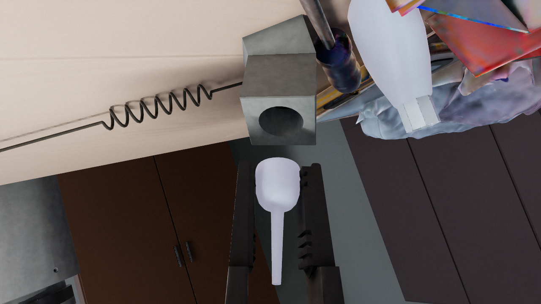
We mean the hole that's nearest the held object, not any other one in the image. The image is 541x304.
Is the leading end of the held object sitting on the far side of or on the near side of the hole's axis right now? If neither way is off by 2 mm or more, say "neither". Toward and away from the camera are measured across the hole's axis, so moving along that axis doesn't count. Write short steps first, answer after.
Leading end at [278, 169], hole at [281, 122]
Gap along the axis ≈ 18.4 mm
Pushed straight in, it lands at [281, 134]
Its miss has a component of 12.4 px to the far side
Scale that way ≈ 1.51 px/mm
Offset = 12.4 / 1.51 = 8.2 mm
So: far side

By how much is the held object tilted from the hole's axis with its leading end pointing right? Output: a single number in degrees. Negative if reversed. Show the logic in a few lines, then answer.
Leading end at [278, 169]
30 mm back along its center line: [277, 240]
If it were straight, that would be at [271, 239]
The difference has a component of 5.7 px right
At about 2.8 px/mm, that's 5.7 / 2.8 = 2.0 mm
Its back end leans asin(2.0 / 30) = 4° that way, so its leading end points left
So: -4

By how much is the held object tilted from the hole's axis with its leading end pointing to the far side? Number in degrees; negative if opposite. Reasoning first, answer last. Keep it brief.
If it were straight, the held object would be seen about 56° from end-on
It's seen about 58° from end-on
Its back end leans 58 - 56 = 2° to the far side, so its leading end points to the near side
So: -2

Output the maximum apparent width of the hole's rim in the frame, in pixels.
45

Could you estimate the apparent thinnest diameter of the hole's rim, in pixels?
30

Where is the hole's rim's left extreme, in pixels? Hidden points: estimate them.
[258, 120]

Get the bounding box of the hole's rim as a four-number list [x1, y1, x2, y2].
[258, 106, 303, 136]

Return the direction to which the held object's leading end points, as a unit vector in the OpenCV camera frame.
[0.02, -0.82, 0.57]

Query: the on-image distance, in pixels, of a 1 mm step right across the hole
2.4
